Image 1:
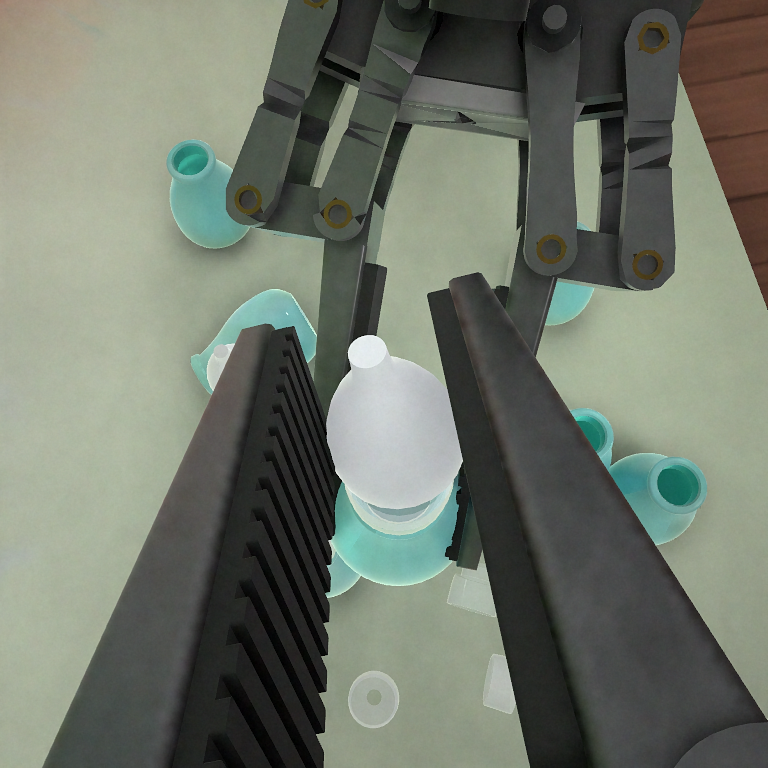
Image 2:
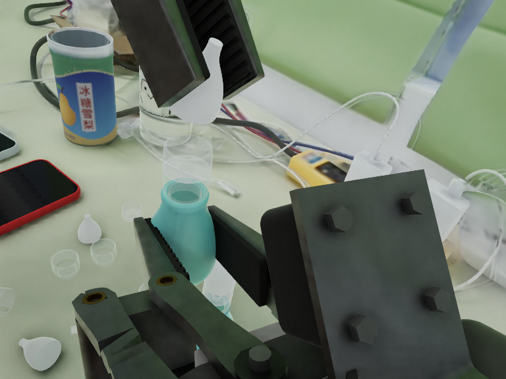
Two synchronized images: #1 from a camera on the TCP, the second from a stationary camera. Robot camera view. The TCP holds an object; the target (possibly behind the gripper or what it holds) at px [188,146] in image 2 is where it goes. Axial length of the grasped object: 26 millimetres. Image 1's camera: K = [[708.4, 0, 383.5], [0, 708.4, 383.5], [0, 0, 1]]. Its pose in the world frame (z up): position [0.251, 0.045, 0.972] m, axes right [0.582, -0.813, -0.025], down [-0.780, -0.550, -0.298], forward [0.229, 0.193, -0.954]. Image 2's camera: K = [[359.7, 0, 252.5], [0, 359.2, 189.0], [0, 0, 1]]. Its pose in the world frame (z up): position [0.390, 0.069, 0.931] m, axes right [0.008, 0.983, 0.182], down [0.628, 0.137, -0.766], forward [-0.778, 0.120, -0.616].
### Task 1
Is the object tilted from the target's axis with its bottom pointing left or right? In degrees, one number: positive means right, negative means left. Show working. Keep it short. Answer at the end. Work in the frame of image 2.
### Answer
Bottom at (191, 106)
20 mm back along its center line: (209, 58)
If it were straight, that would be at (195, 51)
The difference has a component of 14.4 px right
At about 3.09 px/mm, that's 14.4 / 3.09 = 4.7 mm
Its top leans asin(4.7 / 20) = 14° that way, so its bottom points left
Answer: -14
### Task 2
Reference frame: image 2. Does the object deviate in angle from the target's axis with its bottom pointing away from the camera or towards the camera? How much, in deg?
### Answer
Away, 8 degrees
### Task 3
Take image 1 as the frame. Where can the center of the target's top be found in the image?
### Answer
(399, 465)
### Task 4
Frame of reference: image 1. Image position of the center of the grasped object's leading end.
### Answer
(399, 446)
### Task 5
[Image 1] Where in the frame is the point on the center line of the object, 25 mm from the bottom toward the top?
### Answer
(369, 355)
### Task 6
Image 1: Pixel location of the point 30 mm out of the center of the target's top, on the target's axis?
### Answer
(398, 422)
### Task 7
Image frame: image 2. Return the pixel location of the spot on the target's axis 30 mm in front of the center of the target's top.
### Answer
(195, 72)
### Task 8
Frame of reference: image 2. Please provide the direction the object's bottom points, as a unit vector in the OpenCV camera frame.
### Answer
[-0.41, 0.64, 0.65]
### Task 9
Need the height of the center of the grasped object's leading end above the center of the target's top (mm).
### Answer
16.9 mm
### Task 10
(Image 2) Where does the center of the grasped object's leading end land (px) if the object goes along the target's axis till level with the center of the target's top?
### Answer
(188, 145)
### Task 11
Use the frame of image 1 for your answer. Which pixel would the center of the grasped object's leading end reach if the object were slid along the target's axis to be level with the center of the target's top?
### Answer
(399, 468)
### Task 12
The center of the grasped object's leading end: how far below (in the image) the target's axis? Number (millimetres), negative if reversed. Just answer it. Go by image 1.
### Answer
0.4
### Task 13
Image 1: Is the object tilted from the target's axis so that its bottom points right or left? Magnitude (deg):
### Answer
Right, 8 degrees
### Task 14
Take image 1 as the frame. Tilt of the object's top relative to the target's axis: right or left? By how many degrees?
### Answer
Left, 8 degrees
